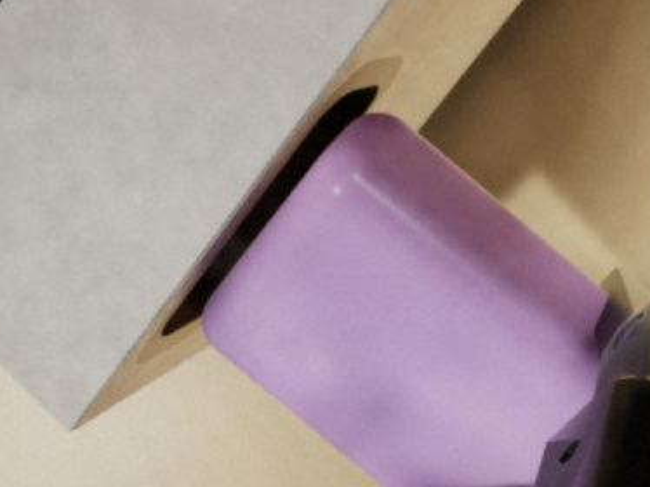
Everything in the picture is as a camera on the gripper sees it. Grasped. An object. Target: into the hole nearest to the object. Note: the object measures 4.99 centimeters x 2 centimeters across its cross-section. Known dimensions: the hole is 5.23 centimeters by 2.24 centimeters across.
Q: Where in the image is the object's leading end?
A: (274, 216)
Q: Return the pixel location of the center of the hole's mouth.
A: (269, 213)
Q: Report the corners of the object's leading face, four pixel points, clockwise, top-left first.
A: (370, 98), (237, 267), (188, 323), (322, 150)
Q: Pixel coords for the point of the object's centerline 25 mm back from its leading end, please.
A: (400, 321)
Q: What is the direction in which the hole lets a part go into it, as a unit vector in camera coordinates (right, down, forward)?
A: [-0.74, -0.66, 0.13]
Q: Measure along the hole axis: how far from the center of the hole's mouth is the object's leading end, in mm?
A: 2.8 mm
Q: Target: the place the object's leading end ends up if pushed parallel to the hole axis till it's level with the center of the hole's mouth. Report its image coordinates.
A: (261, 204)
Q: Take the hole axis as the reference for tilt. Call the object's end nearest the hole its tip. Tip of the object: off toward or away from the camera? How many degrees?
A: Toward, 9.6°
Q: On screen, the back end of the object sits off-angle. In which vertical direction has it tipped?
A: Up
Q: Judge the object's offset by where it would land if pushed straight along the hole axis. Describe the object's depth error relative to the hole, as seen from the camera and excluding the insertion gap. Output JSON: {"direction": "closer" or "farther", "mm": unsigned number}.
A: {"direction": "closer", "mm": 9.1}
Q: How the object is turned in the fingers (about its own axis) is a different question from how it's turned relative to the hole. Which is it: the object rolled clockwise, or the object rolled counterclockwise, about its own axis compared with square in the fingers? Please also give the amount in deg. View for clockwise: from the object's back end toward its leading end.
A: 28.7° counterclockwise
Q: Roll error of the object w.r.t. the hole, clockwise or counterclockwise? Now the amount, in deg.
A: 19.8° counterclockwise
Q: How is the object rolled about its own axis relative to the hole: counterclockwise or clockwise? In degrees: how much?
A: 19.8° counterclockwise
